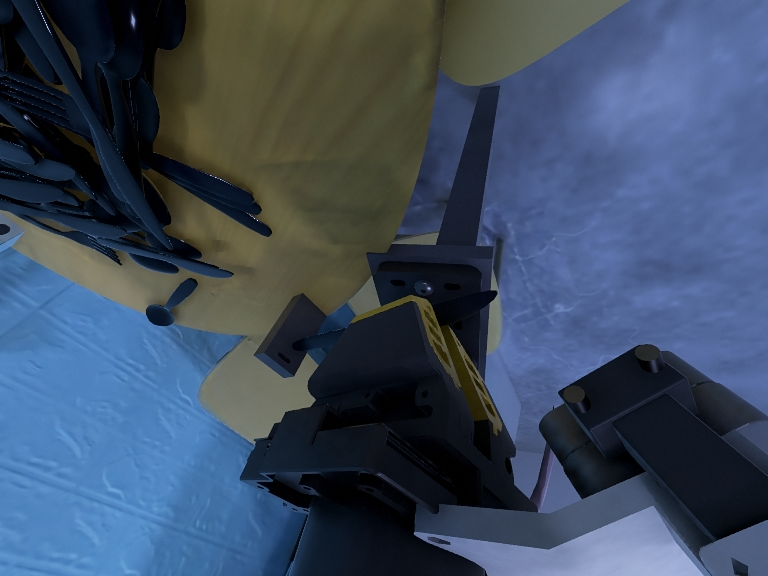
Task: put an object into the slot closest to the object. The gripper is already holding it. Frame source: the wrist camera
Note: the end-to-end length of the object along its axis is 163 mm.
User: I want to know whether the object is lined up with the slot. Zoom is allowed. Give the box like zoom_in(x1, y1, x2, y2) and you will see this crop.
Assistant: zoom_in(240, 290, 340, 390)
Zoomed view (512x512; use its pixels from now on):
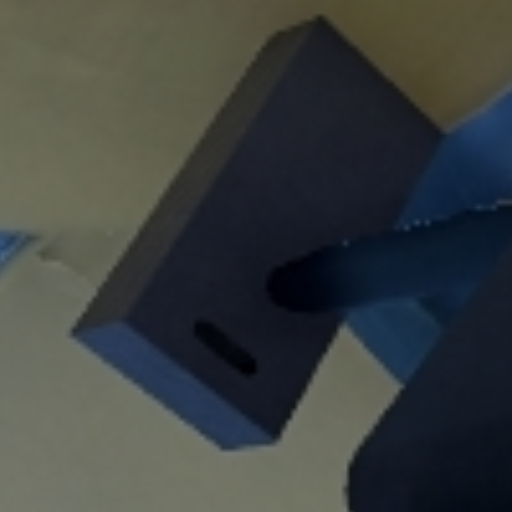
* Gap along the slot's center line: 2.3 mm

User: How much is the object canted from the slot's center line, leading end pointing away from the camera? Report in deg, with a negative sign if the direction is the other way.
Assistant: -0.4
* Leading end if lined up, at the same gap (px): (234, 346)
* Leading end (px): (277, 296)
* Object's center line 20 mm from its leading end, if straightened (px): (360, 277)

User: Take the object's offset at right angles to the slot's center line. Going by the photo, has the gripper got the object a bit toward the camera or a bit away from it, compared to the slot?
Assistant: A bit away from the camera, 8.7 mm.

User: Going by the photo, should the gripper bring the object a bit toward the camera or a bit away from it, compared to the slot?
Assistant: A bit toward the camera, 8.7 mm.
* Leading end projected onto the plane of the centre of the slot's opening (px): (268, 298)
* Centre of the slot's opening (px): (225, 348)
